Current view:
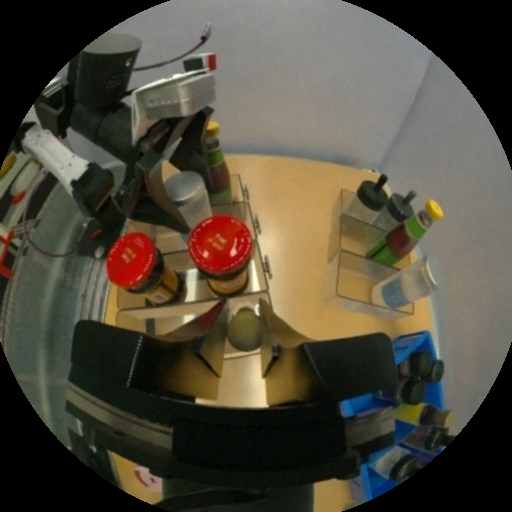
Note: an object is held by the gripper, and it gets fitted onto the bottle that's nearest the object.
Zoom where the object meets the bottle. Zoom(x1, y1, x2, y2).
zoom(210, 260, 310, 360)
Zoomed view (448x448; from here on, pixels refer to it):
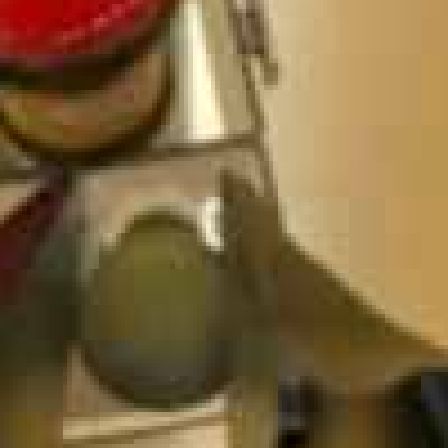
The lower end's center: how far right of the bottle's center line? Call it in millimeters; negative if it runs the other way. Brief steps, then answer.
Lower end at (165, 307), bottle at (160, 239)
Gap along the axis ≈ 7.1 mm
Pushed straight on, it lands at (165, 310)
Its miss has a component of 5.4 px right
Scale that way ≈ 5.56 px/mm
Offset = 5.4 / 5.56 = 1.0 mm
Final answer: 1.0
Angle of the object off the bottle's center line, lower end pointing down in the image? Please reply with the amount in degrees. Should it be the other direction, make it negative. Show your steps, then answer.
Lower end at (165, 307)
10 mm back along its center line: (164, 318)
If it were straight, that would be at (166, 303)
The difference has a component of 15.1 px down in the image
At about 6.14 px/mm, that's 15.1 / 6.14 = 2.5 mm
Its rear end leans asin(2.5 / 10) = 14° that way, so its lower end points up in the image
Final answer: -14
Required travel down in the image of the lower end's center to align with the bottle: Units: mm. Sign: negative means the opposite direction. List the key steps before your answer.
Lower end at (165, 307), bottle at (160, 239)
Gap along the axis ≈ 7.1 mm
Pushed straight on, it lands at (165, 310)
Its miss has a component of 70.6 px down in the image
Scale that way ≈ 5.42 px/mm
Offset = 70.6 / 5.42 = 13.0 mm
Final answer: -13.0
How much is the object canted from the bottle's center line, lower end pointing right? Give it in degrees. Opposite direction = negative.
2
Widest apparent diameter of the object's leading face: 159 px
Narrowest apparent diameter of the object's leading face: 151 px
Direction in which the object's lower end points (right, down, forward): [-0.02, 0.21, 0.98]
